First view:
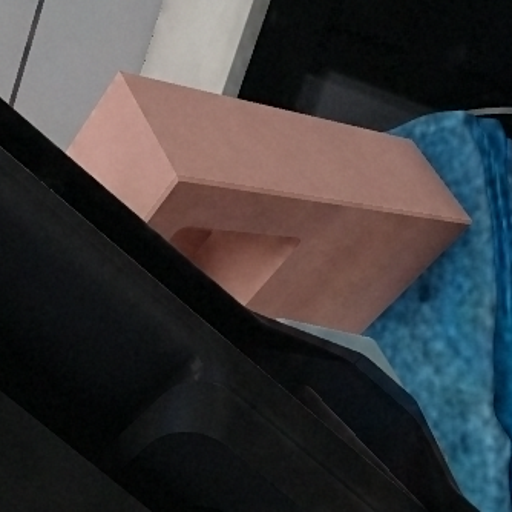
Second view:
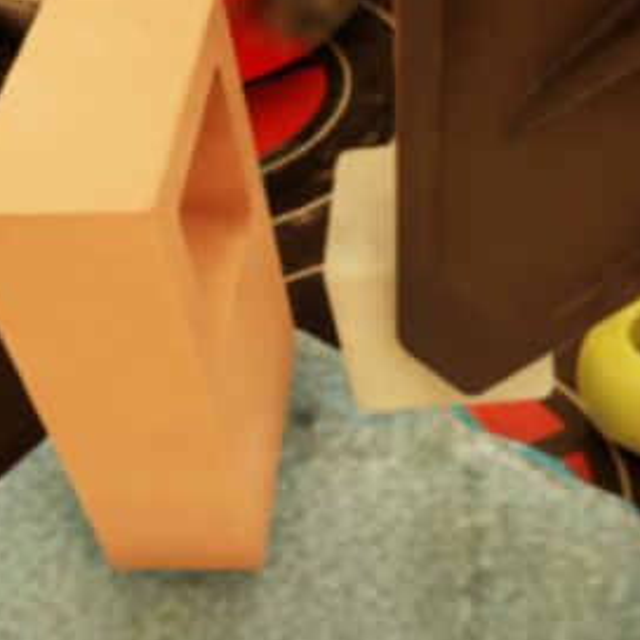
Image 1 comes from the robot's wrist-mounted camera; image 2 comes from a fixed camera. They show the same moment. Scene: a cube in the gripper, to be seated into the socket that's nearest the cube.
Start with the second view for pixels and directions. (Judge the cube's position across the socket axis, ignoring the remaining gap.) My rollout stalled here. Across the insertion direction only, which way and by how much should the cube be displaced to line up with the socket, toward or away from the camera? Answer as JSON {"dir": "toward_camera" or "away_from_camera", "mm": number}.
{"dir": "toward_camera", "mm": 6}

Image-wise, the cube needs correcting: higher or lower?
Higher

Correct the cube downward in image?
No

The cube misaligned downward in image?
Yes

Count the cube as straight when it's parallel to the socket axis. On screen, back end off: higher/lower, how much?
Higher, 5°

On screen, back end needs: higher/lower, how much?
Lower, 5°
